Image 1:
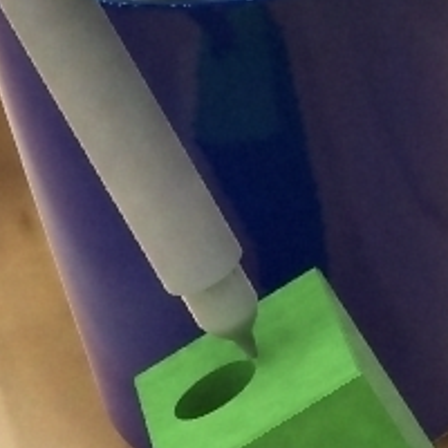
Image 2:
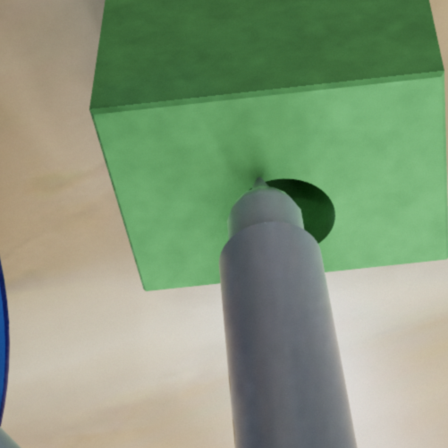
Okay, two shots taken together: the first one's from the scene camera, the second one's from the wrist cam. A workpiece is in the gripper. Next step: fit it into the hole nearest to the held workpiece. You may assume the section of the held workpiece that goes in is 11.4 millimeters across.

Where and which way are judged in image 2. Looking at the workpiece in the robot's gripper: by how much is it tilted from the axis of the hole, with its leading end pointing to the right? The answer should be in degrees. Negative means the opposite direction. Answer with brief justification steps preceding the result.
Leading end at (259, 179)
30 mm back along its center line: (283, 358)
If it were straight, that would be at (263, 372)
The difference has a component of 20.7 px to the right
At about 9.87 px/mm, that's 20.7 / 9.87 = 2.1 mm
Its tail end leans asin(2.1 / 30) = 4° that way, so its leading end points to the left
Answer: -4
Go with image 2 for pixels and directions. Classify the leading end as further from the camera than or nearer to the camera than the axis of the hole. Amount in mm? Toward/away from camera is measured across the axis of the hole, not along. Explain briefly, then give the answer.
Image 2: leading end at (259, 179), hole at (284, 217)
Image 1: leading end at (255, 356), hole at (214, 389)
Let g be the gap along the axis, d the offset away from image 2's camera, and s the offset to the right in image 2
s ≈ -2.9 mm
In image 2 it looks -4.7 mm out along the axis: 0.68 g + 0.73 d + 0.01 s = -4.7
In image 1 it looks 6.9 mm across the axis (right is positive): -0.98 d - 0.2 s = 6.9
Solving: g = 0.1 mm, d = -6.4 mm
Answer: nearer, 6.4 mm
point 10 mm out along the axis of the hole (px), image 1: (176, 331)
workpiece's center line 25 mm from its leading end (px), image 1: (170, 209)
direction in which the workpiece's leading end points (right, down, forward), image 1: [0.43, 0.80, 0.41]
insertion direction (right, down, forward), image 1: [0.50, 0.80, 0.34]
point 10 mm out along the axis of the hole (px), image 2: (286, 274)
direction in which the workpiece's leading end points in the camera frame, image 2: [-0.13, -0.66, 0.74]
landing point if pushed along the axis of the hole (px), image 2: (259, 178)
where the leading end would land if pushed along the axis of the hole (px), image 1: (255, 357)
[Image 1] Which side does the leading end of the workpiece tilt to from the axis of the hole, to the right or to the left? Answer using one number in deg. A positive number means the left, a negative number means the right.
3
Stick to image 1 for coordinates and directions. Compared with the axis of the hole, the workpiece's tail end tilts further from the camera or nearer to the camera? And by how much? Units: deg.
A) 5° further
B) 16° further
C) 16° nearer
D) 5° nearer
D
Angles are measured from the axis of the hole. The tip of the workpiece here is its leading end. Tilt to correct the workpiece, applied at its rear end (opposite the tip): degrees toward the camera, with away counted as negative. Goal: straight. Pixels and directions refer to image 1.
-5°
